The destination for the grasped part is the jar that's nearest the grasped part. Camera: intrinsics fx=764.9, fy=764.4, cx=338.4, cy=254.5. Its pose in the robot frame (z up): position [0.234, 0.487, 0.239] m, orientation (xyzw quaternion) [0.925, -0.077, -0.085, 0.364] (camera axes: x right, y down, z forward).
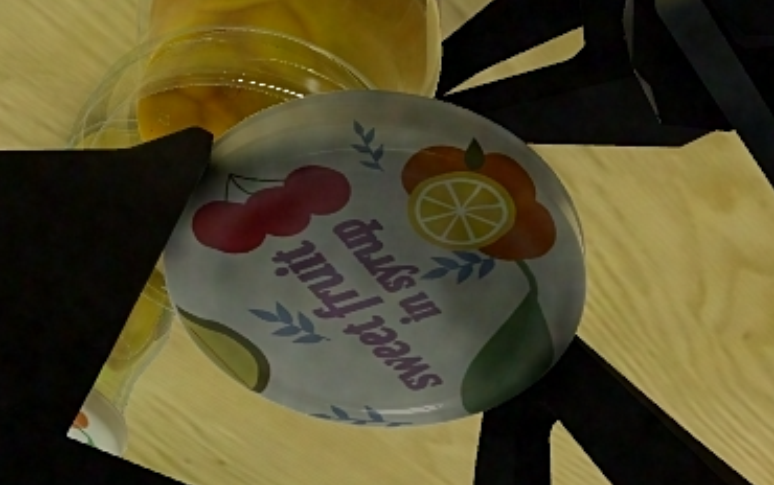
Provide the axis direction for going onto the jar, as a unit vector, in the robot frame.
[0.00, 0.00, -1.00]
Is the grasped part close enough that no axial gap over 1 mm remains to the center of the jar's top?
no
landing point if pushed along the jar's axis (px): (376, 235)
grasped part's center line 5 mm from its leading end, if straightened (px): (370, 290)
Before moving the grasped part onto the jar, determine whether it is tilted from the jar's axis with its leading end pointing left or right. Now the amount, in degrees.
1° right
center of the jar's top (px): (236, 224)
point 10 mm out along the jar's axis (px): (222, 269)
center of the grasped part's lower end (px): (373, 266)
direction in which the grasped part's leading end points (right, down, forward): [0.11, -0.67, 0.73]
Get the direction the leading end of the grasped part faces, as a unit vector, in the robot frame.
[0.01, -0.02, -1.00]
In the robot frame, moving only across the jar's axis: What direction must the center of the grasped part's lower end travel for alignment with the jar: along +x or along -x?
-x
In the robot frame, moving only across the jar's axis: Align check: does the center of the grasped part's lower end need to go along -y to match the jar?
no
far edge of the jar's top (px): (224, 334)
